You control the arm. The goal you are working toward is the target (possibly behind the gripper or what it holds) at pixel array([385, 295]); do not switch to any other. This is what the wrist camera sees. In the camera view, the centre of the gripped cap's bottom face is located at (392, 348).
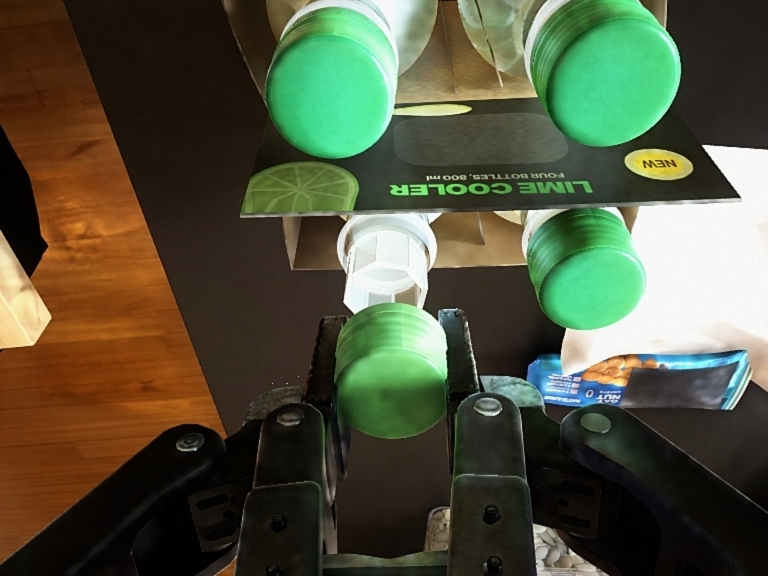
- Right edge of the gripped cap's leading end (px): (447, 350)
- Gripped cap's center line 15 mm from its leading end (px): (391, 390)
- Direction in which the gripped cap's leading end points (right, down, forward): [0.02, -0.52, 0.86]
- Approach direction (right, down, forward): [0.02, -0.61, 0.79]
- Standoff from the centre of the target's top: 12.2 mm
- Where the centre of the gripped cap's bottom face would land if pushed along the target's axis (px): (392, 315)
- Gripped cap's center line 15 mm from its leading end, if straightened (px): (391, 396)
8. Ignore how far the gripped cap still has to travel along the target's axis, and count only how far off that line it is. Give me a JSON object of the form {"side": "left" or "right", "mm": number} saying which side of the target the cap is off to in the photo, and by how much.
{"side": "right", "mm": 2.0}
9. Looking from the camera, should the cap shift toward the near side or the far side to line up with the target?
Near side
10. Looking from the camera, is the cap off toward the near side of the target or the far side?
Far side
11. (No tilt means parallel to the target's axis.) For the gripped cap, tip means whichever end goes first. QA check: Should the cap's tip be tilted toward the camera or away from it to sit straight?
The tip should be tilted 6° toward the camera.
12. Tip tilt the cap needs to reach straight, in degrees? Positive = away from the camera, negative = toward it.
-6°
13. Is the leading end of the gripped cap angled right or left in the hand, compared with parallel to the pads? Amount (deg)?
0 deg
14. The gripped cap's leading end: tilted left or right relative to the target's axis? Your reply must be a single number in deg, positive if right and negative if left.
0
